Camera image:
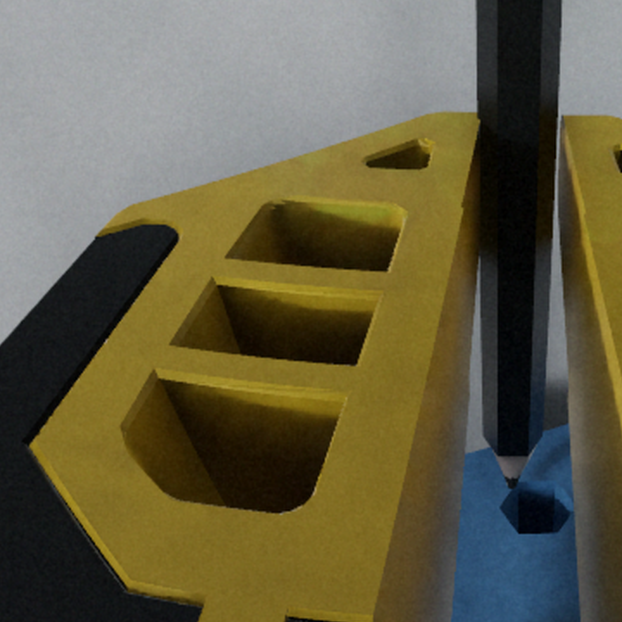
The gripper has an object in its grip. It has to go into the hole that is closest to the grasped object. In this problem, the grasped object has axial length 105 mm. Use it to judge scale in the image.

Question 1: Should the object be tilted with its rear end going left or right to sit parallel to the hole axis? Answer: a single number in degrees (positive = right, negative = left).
-1
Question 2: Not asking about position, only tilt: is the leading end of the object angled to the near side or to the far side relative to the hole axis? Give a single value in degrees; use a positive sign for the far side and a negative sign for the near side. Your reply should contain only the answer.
0
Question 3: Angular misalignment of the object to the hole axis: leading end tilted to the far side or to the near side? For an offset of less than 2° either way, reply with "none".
none
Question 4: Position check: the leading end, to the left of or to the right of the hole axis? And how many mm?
left, 3.5 mm
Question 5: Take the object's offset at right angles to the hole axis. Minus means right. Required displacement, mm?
-3.5 mm
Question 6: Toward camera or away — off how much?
2.2 mm away from the camera.
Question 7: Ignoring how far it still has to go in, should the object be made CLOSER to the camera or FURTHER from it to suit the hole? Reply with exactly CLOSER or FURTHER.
CLOSER
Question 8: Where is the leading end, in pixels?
(511, 485)
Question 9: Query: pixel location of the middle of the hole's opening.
(537, 506)
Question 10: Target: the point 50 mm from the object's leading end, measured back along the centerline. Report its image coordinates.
(515, 240)
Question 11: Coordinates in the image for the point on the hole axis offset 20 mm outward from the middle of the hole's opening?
(540, 430)
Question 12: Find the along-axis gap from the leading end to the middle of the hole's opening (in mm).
2.3 mm
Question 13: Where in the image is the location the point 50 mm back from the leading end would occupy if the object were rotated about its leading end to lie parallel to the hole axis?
(510, 238)
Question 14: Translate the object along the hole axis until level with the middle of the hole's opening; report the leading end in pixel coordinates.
(511, 493)
